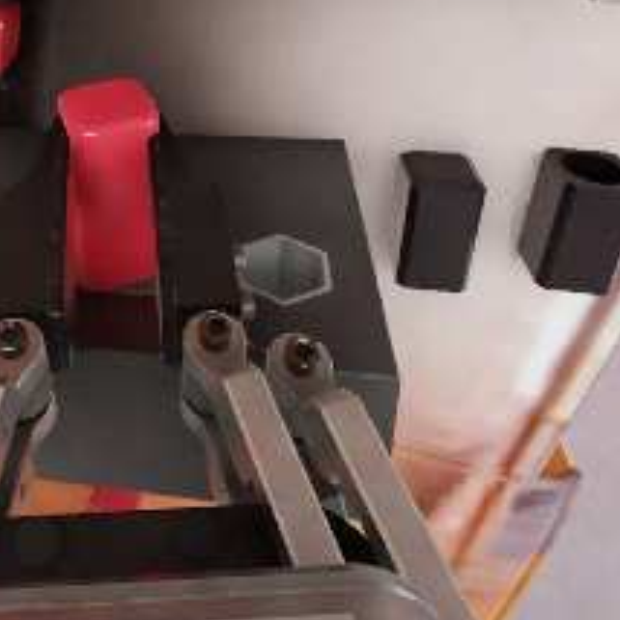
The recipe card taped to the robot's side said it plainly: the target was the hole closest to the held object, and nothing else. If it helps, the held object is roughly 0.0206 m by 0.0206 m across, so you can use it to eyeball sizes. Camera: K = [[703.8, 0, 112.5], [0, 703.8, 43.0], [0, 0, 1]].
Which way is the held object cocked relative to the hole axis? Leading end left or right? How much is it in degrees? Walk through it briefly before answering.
Leading end at (116, 254)
30 mm back along its center line: (111, 159)
If it were straight, that would be at (108, 153)
The difference has a component of 1.8 px right
At about 4.21 px/mm, that's 1.8 / 4.21 = 0.4 mm
Its rear end leans asin(0.4 / 30) = 1° that way, so its leading end points left
Answer: Left, 1°
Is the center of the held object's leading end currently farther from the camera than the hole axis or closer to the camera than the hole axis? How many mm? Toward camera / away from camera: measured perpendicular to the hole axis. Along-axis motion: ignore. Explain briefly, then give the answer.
Leading end at (116, 254), hole at (128, 257)
Gap along the axis ≈ 1.1 mm
Pushed straight in, it lands at (117, 258)
Its miss has a component of 0.1 px closer to the camera
Scale that way ≈ 2.61 px/mm
Offset = 0.1 / 2.61 = 0.0 mm
Answer: 0.0 mm
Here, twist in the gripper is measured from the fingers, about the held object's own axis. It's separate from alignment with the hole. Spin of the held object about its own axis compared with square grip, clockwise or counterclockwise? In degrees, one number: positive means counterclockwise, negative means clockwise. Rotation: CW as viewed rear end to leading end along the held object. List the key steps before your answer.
Across its leading end, its midline runs from (77, 263) to (155, 245)
Square in the fingers, that would run from (76, 256) to (157, 252)
So it's rolled about 14° counterclockwise
Answer: 14
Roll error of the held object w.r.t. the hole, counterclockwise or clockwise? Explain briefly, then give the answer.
Across its leading end, its midline runs from (77, 263) to (155, 245)
Matched to the hole, that would run from (77, 250) to (156, 258)
So it's rolled about 25° counterclockwise
Answer: Counterclockwise
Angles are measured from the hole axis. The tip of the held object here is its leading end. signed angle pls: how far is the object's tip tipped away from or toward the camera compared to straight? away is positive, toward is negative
+4°
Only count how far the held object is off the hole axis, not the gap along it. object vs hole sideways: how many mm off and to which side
2.9 mm, left
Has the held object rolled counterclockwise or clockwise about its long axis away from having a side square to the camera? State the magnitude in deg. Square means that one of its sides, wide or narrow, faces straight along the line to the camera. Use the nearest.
Counterclockwise, 13°
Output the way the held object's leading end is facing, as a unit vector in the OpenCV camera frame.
[0.05, 0.89, 0.46]
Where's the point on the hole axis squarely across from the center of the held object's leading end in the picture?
(128, 253)
